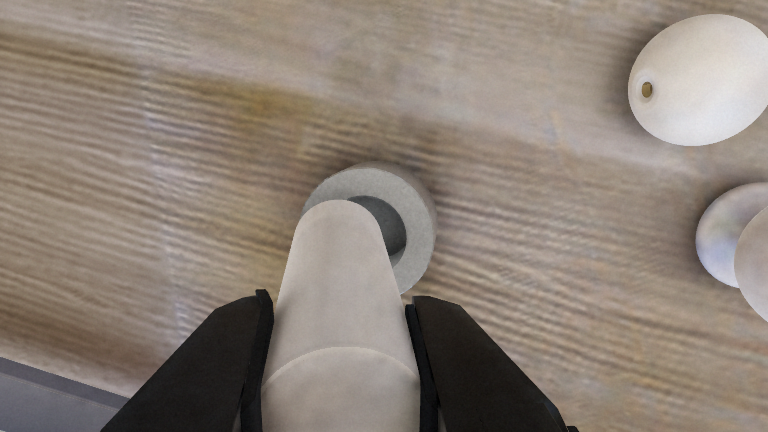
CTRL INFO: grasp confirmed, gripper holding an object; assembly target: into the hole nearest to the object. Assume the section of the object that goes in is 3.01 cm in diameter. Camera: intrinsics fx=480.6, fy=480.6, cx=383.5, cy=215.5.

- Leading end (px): (338, 242)
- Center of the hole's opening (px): (364, 236)
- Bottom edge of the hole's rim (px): (365, 277)
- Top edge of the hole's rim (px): (364, 195)
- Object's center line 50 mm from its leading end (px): (339, 310)
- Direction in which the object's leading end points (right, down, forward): [-0.09, -0.28, 0.96]
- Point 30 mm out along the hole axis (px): (346, 259)
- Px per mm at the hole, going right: 2.6
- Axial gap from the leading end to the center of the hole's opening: 18.8 mm
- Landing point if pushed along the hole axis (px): (350, 229)
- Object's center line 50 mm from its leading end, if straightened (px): (287, 293)

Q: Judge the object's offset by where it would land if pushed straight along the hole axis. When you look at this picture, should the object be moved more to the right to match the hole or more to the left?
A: right

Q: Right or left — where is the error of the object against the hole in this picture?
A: Left

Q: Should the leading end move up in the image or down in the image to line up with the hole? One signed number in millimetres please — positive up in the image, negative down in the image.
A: -2.6

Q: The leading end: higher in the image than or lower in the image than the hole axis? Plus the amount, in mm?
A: Higher, 2.6 mm

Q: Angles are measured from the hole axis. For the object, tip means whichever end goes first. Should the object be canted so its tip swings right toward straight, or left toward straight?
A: Right
